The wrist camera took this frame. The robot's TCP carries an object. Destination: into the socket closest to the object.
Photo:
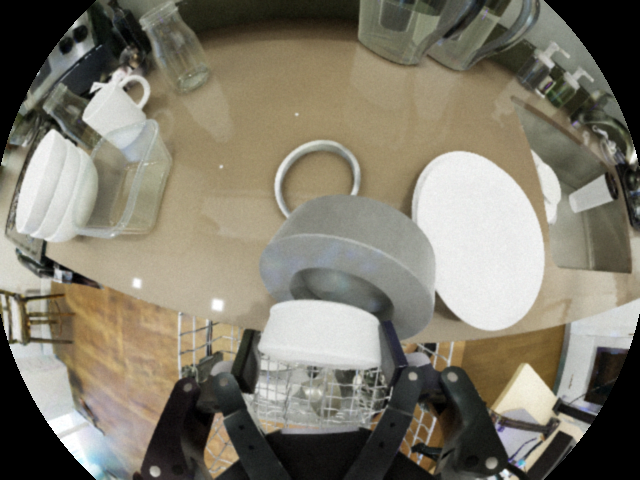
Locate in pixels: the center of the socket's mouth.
x=339, y=304

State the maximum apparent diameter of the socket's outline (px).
111

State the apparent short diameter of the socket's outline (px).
55

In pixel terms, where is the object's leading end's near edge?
x=332, y=299

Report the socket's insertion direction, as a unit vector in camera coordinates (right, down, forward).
[0.35, -0.66, 0.66]

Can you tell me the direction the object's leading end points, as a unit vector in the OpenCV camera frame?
[0.13, -0.79, 0.59]

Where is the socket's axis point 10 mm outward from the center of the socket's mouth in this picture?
x=334, y=317

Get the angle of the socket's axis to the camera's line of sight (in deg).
62

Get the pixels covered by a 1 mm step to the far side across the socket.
0.7

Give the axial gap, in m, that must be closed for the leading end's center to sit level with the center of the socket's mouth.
0.013 m

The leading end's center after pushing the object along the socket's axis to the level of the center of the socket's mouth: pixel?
x=331, y=301

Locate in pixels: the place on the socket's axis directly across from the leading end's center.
x=333, y=321

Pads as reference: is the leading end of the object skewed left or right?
right

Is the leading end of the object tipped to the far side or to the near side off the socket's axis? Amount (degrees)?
7° to the near side

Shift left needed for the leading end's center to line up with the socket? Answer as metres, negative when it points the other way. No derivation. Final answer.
-0.006

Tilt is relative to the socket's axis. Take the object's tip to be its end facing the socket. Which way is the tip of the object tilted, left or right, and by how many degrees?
Left, 14 degrees

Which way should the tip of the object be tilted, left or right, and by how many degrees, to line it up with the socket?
Right, 14 degrees
